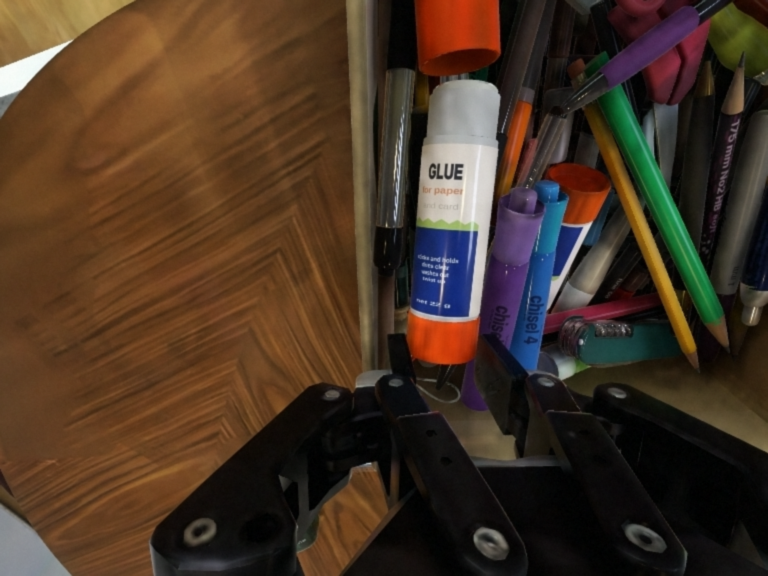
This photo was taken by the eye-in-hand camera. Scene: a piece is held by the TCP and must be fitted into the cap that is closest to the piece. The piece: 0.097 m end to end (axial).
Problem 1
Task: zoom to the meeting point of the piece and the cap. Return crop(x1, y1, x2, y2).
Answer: crop(310, 0, 650, 340)
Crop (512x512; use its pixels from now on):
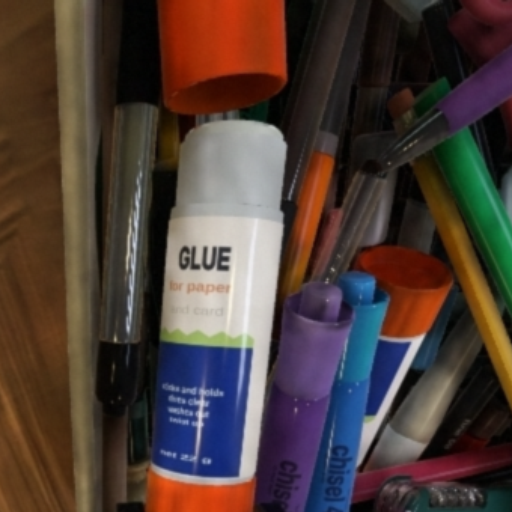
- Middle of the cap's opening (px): (224, 95)
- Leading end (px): (233, 133)
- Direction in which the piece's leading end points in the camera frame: [0.05, -0.98, -0.17]
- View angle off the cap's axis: 73.5 degrees
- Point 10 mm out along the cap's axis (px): (227, 141)
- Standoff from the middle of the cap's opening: 8.5 mm
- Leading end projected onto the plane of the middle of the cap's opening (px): (231, 93)
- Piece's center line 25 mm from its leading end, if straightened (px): (241, 245)

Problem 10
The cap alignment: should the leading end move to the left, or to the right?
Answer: Left

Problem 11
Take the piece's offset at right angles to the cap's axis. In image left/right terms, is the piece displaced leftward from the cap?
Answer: No

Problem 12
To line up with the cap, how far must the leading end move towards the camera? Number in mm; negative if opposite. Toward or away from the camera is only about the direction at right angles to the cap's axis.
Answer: -0.2

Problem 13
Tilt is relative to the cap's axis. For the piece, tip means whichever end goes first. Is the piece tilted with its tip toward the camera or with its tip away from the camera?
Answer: It's tilted 2.8° with its tip away from the camera.

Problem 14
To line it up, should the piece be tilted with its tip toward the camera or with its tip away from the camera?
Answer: Tilt it 2.8° with its tip toward the camera.

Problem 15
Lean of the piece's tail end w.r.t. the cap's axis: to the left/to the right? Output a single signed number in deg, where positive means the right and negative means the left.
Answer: -8.7
